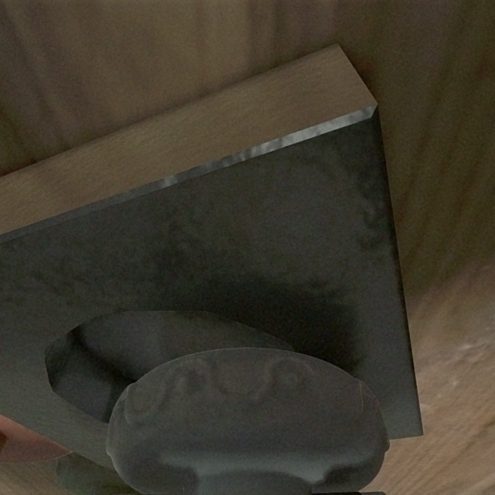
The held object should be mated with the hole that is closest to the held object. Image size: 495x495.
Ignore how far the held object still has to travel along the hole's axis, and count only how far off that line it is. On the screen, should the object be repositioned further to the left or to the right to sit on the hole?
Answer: It should be repositioned further to the left.
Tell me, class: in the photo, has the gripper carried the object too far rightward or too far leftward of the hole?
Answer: It has carried it too far rightward.
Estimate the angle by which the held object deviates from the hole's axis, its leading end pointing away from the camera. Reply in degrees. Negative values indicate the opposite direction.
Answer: 0
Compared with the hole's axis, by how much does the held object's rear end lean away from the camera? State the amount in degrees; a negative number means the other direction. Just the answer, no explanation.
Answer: 0
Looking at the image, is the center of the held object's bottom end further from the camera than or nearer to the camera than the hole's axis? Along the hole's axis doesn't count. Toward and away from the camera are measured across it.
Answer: Nearer
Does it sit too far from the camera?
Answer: No.
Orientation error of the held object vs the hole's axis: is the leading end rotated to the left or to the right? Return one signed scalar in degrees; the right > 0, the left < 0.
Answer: 0
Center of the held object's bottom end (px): [247, 403]
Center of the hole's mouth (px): [181, 389]
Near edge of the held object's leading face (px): [261, 341]
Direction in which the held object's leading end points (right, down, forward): [0.00, -0.68, 0.73]
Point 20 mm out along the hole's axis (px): [167, 479]
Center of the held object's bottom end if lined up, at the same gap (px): [179, 403]
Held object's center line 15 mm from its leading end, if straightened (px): [247, 472]
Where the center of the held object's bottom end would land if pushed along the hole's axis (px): [247, 388]
